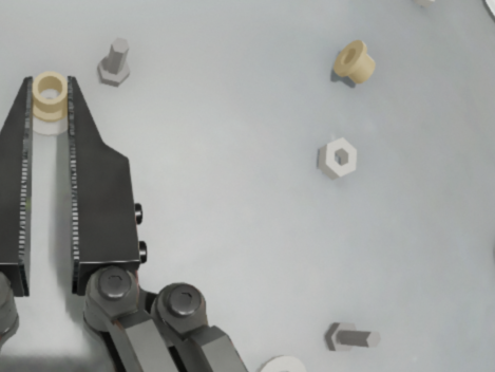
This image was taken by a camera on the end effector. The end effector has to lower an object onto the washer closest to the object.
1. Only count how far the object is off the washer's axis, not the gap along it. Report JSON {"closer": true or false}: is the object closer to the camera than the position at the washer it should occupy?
{"closer": false}
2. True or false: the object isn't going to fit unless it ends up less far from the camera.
True
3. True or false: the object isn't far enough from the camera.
False
